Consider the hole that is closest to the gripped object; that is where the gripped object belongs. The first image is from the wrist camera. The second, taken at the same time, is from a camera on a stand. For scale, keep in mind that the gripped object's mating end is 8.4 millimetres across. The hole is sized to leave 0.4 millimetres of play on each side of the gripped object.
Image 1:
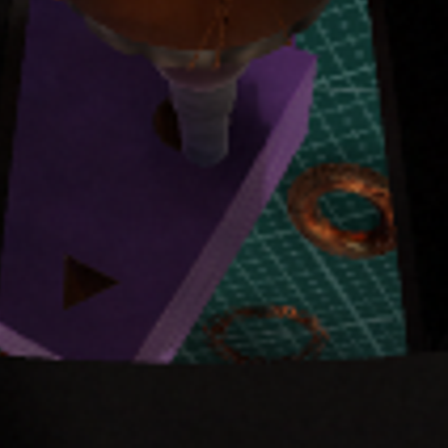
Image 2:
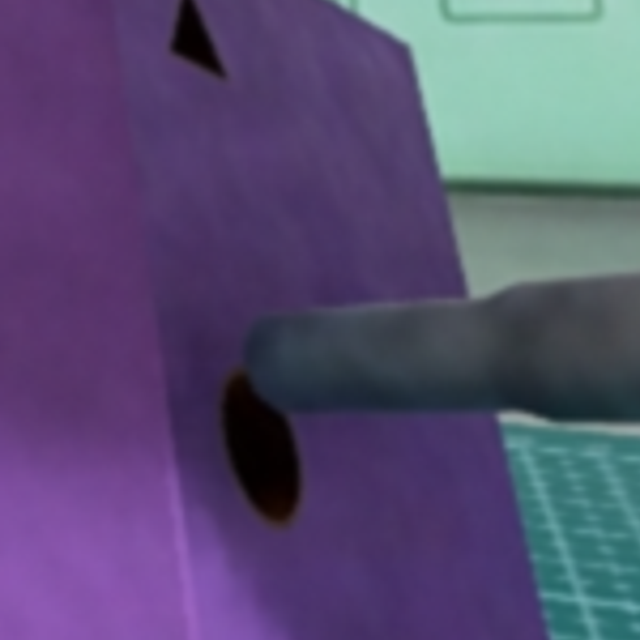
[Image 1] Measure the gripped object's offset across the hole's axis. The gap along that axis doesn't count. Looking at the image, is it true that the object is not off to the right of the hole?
No
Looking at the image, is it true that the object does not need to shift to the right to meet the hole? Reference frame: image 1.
Yes
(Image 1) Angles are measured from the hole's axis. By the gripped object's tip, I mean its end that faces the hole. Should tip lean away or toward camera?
away
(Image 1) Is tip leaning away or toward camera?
toward
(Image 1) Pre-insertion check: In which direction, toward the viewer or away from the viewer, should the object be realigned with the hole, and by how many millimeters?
Away from the viewer, 6.1 mm
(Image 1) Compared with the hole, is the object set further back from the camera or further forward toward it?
Further forward
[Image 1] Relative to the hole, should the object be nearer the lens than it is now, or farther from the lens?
Farther
